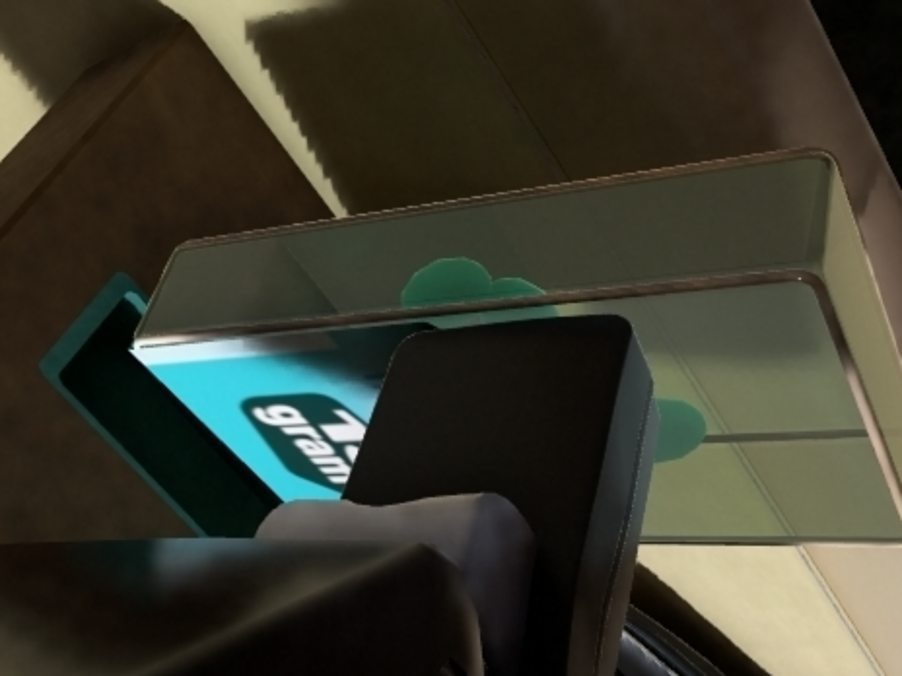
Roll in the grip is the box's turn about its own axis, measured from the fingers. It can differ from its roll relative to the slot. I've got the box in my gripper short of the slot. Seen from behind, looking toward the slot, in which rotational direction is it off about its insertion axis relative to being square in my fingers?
Counter-clockwise
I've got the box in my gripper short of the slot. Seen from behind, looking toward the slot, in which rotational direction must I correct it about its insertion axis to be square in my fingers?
Clockwise
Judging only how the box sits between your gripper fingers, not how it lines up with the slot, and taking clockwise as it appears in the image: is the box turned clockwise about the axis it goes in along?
No
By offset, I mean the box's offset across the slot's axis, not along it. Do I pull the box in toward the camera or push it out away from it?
Pull it in toward the camera, 1 mm.
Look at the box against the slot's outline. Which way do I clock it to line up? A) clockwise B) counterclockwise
A
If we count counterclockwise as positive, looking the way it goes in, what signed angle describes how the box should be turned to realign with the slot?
-11°
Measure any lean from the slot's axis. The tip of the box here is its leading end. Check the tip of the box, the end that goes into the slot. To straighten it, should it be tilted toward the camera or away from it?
Away from it
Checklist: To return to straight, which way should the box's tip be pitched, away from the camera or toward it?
The tip should be pitched 11° away from the camera.
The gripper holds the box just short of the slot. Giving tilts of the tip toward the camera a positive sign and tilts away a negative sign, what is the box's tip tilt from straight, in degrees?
+11°
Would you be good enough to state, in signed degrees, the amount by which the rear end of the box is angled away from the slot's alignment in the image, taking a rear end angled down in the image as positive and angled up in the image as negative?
+3°
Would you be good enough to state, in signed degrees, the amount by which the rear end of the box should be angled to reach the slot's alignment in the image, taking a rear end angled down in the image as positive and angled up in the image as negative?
-3°
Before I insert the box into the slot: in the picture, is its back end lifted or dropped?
Dropped
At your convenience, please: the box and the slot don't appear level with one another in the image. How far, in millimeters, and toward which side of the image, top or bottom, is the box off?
Toward the top, 6 mm
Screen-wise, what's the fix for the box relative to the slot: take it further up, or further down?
Take it further down on the screen.
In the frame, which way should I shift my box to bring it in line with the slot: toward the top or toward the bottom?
bottom
